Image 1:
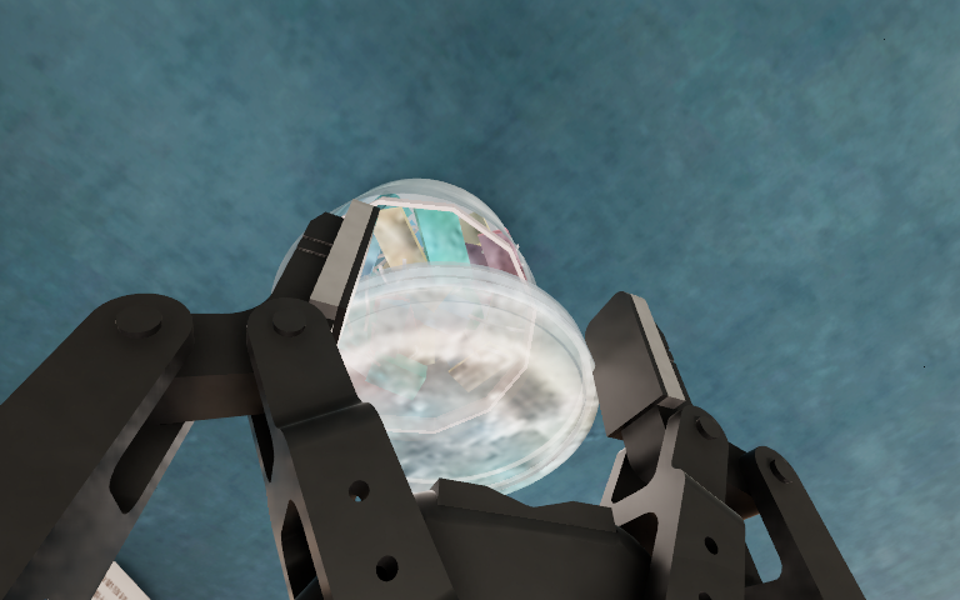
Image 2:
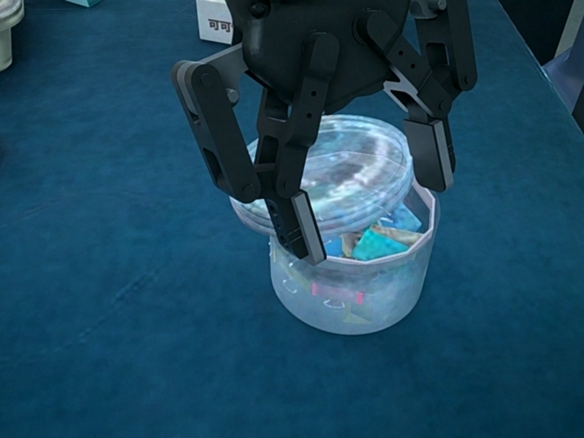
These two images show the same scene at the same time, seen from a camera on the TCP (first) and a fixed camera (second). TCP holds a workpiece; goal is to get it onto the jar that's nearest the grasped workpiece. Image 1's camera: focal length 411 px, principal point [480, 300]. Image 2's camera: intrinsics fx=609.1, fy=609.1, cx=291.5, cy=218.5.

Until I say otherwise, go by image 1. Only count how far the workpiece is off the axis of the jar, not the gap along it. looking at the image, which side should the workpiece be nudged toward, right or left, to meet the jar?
left

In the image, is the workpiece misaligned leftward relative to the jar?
No

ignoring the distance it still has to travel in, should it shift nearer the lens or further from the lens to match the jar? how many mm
nearer the lens, 14 mm

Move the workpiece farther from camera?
No

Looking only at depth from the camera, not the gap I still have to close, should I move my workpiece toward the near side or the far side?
Toward the near side.

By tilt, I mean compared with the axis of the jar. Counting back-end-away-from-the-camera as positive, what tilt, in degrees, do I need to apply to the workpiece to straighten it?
-13 degrees

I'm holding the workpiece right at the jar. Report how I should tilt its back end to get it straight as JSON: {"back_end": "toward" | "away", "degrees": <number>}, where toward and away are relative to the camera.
{"back_end": "toward", "degrees": 13}

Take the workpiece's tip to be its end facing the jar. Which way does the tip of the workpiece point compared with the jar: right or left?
Left
